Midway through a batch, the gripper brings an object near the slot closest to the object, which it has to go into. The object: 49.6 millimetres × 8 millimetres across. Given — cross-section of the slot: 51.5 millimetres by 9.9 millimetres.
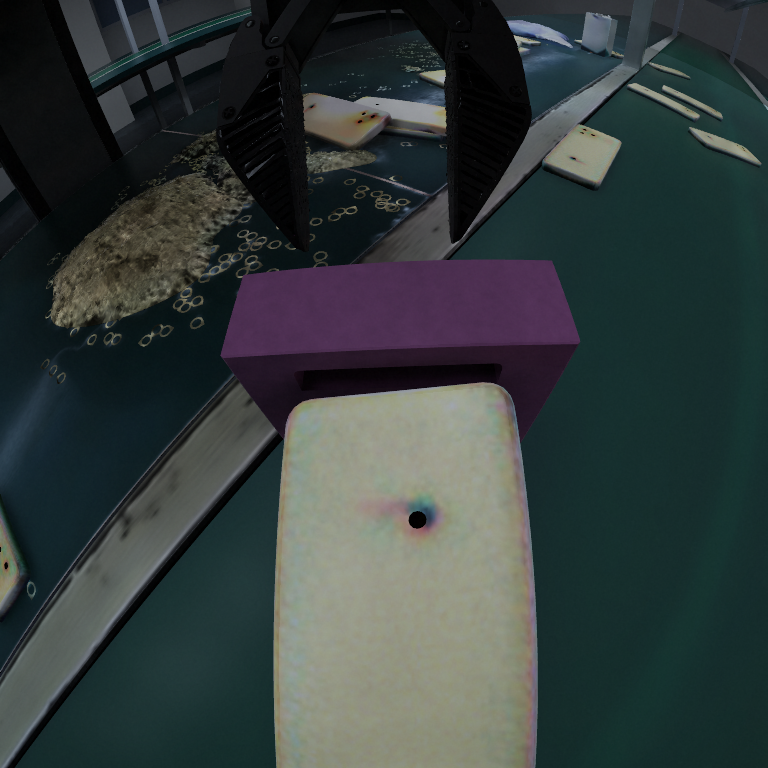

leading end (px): (396, 396)
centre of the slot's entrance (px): (397, 377)
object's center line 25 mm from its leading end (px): (399, 509)
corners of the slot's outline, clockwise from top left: (291, 371), (504, 363), (497, 383), (301, 390)
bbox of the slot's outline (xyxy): [291, 363, 504, 390]
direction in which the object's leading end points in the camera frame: [-0.01, -0.88, 0.47]
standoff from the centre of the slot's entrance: 9.1 mm
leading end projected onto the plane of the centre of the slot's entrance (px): (396, 361)
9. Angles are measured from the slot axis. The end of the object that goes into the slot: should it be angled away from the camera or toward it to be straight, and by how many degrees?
Away from the camera, 2°
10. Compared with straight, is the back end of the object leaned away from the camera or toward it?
Away from the camera
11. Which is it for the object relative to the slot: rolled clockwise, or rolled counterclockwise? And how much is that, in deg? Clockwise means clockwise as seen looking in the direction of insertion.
7 degrees counterclockwise
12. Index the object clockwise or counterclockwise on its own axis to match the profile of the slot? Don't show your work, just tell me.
clockwise
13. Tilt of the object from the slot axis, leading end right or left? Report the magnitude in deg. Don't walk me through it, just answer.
0 degrees
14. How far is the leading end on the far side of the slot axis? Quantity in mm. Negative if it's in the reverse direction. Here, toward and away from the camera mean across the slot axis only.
-7.2
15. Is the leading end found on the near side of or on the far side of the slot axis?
near side
